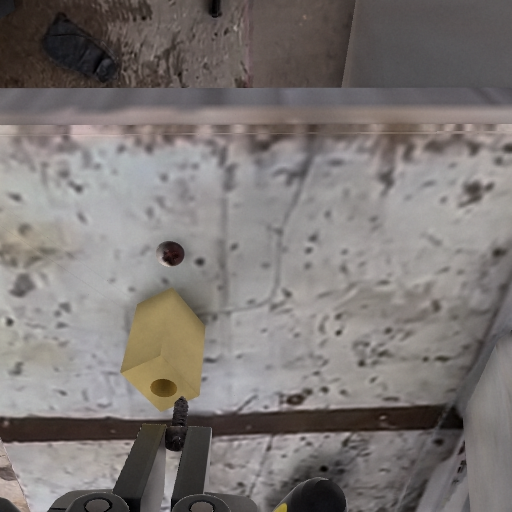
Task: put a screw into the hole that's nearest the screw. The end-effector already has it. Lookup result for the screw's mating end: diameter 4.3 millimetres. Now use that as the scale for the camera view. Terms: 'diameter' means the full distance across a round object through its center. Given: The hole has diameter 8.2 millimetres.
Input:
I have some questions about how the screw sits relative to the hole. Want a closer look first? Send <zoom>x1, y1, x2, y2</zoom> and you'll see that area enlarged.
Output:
<zoom>120, 330, 250, 460</zoom>
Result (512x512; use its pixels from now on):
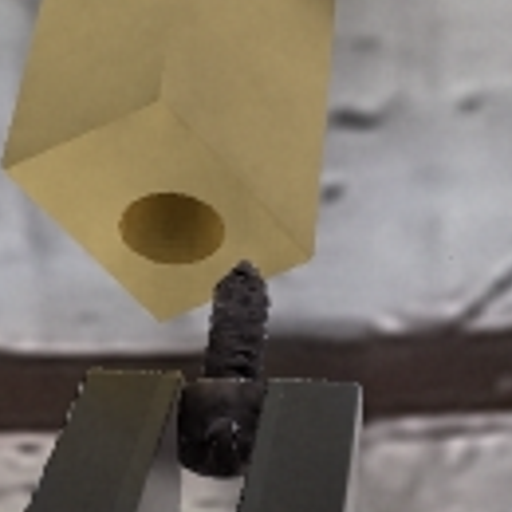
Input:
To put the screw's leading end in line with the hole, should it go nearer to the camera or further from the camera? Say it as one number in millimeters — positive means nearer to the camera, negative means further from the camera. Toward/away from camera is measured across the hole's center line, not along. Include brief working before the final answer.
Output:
Leading end at [244, 265], hole at [172, 229]
Gap along the axis ≈ 4.6 mm
Pushed straight in, it lands at [249, 218]
Its miss has a component of 19.1 px nearer to the camera
Scale that way ≈ 8.73 px/mm
Offset = 19.1 / 8.73 = 2.2 mm
Final answer: -2.2
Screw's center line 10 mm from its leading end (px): [230, 372]
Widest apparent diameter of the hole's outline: 106 px
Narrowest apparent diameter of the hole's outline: 71 px
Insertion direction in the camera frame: [-0.02, -0.57, 0.82]
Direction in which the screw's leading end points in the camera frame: [-0.01, -0.56, 0.83]
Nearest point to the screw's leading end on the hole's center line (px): [164, 275]
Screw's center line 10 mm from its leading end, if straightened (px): [231, 373]
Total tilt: 1 degree
